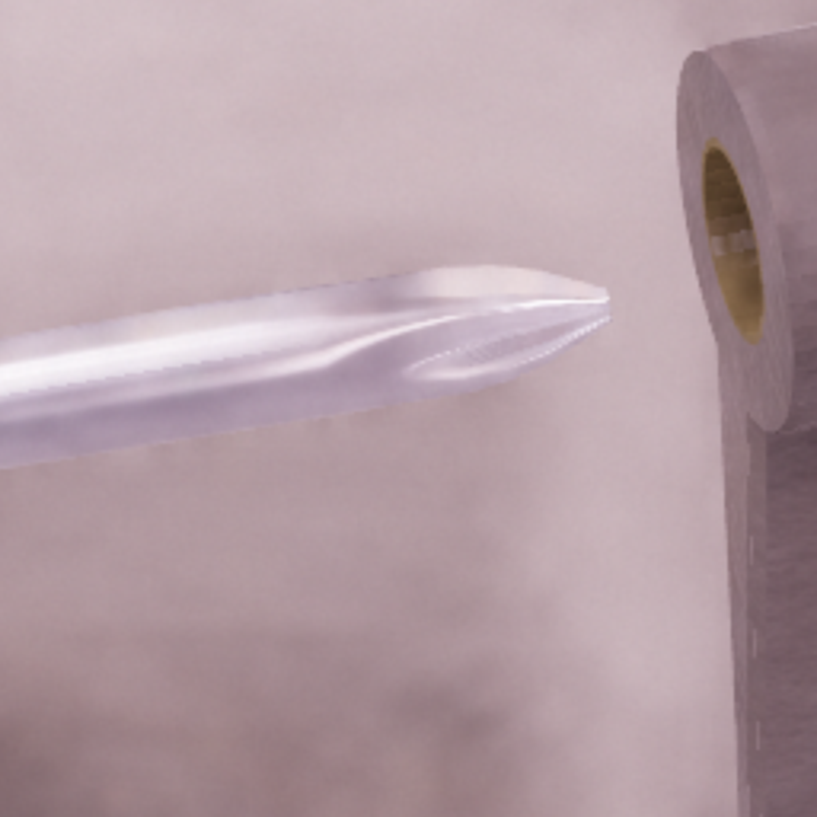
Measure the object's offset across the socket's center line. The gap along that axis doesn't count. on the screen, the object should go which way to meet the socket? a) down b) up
b
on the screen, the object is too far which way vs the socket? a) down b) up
a
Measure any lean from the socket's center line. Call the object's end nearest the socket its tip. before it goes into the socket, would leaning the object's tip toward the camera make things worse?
yes
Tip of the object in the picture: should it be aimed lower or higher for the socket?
higher
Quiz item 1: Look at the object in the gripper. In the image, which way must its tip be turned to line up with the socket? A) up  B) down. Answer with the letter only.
A
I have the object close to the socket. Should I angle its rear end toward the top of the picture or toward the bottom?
Bottom
